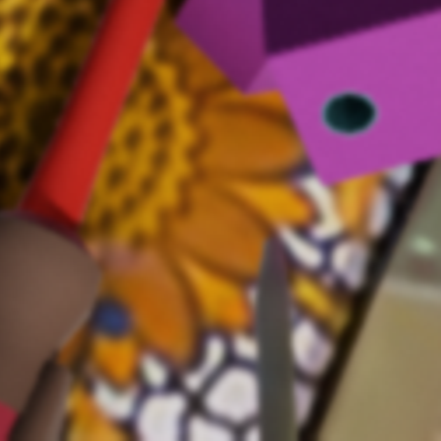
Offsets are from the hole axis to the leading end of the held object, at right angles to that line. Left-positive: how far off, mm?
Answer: 9.8 mm

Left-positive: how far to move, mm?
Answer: -9.8 mm

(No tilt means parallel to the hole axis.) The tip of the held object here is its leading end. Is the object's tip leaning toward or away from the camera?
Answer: It's leaning away from the camera.

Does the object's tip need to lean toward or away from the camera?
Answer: It needs to lean toward the camera.
